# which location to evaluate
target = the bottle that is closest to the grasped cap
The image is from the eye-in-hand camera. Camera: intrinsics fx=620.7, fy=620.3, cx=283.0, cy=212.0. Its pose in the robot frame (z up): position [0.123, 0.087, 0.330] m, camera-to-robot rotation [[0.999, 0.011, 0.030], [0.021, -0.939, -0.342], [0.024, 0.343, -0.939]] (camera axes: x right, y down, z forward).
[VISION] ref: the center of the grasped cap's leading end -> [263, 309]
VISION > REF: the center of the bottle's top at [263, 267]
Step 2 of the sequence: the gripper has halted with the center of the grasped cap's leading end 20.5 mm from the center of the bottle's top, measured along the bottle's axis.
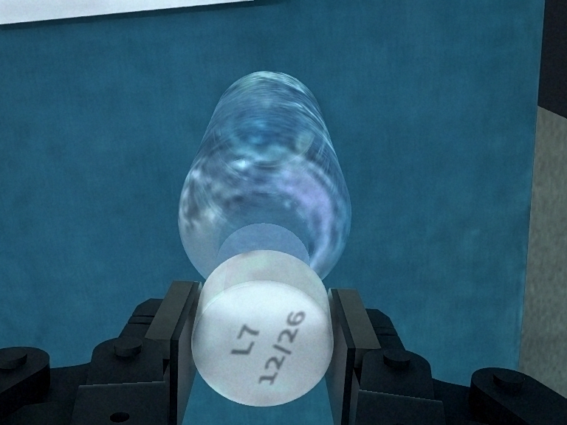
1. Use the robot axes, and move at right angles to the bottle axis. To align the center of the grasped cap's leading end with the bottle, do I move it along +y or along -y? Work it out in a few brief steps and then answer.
Move right ≈ -0.3 mm, along [1.00, 0.00, 0.00]
Move farther from the camera ≈ -1.9 mm, along [0.00, -1.00, 0.00]
y: -0.3 × 0.0 + -1.9 × -1.0 = 1.9 mm
=> +y
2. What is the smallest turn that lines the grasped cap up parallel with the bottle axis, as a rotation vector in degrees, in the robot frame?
[1, 0, 0]
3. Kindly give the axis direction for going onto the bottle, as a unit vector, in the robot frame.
[0.00, 0.00, -1.00]
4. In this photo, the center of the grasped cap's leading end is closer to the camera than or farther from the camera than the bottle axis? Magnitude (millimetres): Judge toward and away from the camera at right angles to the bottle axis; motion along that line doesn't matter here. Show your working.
Leading end at [263, 309], bottle at [263, 267]
Gap along the axis ≈ 20.5 mm
Pushed straight on, it lands at [264, 273]
Its miss has a component of 6.3 px farther from the camera
Scale that way ≈ 3.28 px/mm
Offset = 6.3 / 3.28 = 1.9 mm
=> farther, 1.9 mm
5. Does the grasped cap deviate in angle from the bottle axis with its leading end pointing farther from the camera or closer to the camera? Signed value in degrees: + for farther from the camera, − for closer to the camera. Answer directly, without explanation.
+1
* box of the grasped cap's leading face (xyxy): [198, 249, 329, 366]
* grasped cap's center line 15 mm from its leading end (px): [263, 341]
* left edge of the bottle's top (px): [215, 266]
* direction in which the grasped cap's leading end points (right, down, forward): [-0.02, -0.32, 0.95]
